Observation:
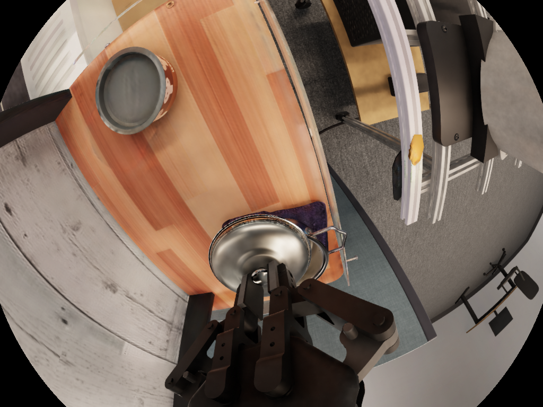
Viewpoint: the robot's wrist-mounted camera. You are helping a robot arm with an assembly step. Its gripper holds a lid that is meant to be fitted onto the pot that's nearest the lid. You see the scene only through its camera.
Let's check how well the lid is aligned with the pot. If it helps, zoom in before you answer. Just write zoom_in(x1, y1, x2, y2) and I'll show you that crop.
zoom_in(80, 80, 360, 360)
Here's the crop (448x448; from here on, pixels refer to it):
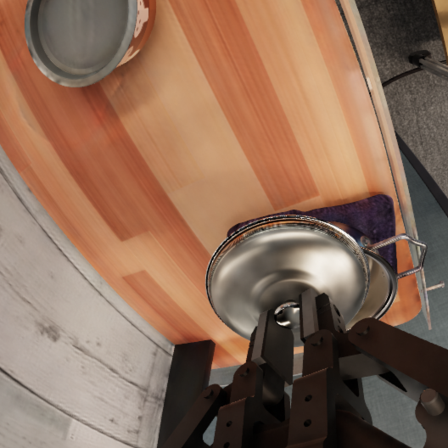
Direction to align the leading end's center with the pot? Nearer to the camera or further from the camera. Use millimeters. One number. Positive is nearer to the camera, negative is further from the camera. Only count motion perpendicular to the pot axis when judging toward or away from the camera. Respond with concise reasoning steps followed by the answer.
Leading end at [288, 289], pot at [320, 299]
Gap along the axis ≈ 10.9 mm
Pushed straight on, it lands at [288, 275]
Its miss has a component of 26.9 px nearer to the camera
Scale that way ≈ 1.08 px/mm
Offset = 26.9 / 1.08 = 24.9 mm
Final answer: -24.9
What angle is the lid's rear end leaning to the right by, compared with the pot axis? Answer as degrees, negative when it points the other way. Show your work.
Leading end at [288, 289]
20 mm back along its center line: [291, 314]
If it were straight, that would be at [289, 319]
The difference has a component of 1.9 px to the right
At about 2.01 px/mm, that's 1.9 / 2.01 = 0.9 mm
Its rear end leans asin(0.9 / 20) = 3° that way, so its leading end points to the left
Final answer: +3
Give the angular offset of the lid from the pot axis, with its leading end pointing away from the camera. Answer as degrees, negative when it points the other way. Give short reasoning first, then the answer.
Leading end at [288, 289]
20 mm back along its center line: [291, 314]
If it were straight, that would be at [289, 319]
The difference has a component of 4.3 px nearer to the camera
At about 1.16 px/mm, that's 4.3 / 1.16 = 3.7 mm
Its rear end leans asin(3.7 / 20) = 11° that way, so its leading end points further from the camera
Final answer: +11
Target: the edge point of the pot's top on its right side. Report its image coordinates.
[394, 290]
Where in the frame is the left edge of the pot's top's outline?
[244, 304]
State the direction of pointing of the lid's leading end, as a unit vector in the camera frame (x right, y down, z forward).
[-0.10, -0.37, 0.92]
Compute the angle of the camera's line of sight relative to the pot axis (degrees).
52°
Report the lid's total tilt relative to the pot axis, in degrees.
11°
